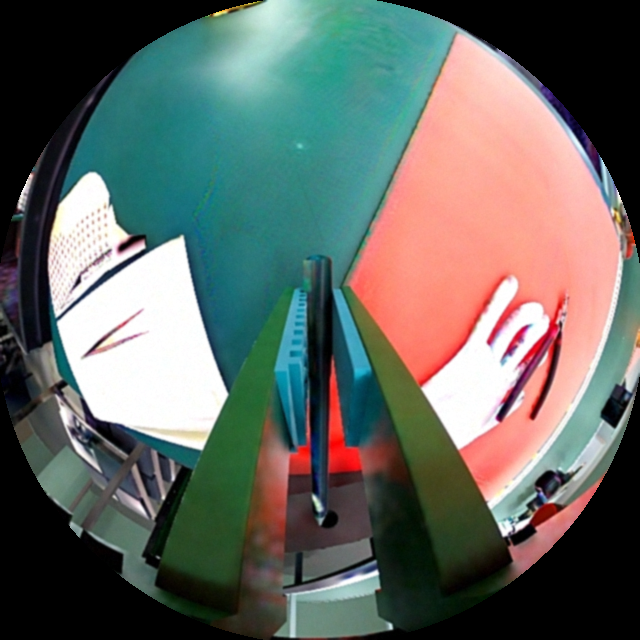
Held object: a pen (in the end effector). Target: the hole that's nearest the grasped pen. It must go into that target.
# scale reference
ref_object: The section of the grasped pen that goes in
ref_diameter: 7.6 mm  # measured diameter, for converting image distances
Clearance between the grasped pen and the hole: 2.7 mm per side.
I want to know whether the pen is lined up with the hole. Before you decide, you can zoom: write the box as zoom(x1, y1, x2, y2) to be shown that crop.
zoom(250, 470, 350, 570)
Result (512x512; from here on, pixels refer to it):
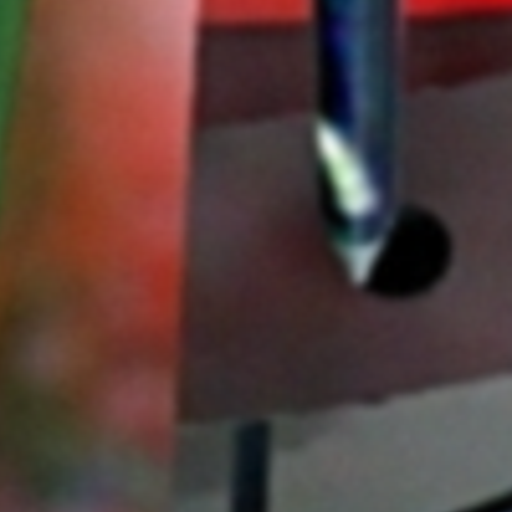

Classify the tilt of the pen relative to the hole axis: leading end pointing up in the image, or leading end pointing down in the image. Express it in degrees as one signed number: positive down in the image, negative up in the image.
+25

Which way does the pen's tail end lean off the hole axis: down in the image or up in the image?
Up

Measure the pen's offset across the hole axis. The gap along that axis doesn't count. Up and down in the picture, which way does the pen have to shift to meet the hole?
Up

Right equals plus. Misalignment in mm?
-4.4 mm

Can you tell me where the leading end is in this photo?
[358, 278]

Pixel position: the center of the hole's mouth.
[396, 249]

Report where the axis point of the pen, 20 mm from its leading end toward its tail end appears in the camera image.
[358, 193]

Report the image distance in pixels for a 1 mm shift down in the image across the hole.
7.4

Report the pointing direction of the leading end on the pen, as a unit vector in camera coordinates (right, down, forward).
[0.00, 0.99, 0.14]

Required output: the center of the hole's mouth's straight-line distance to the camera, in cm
15.5 cm

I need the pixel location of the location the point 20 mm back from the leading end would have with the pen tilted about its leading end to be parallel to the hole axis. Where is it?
[358, 265]

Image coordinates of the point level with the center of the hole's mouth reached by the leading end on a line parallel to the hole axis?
[359, 281]
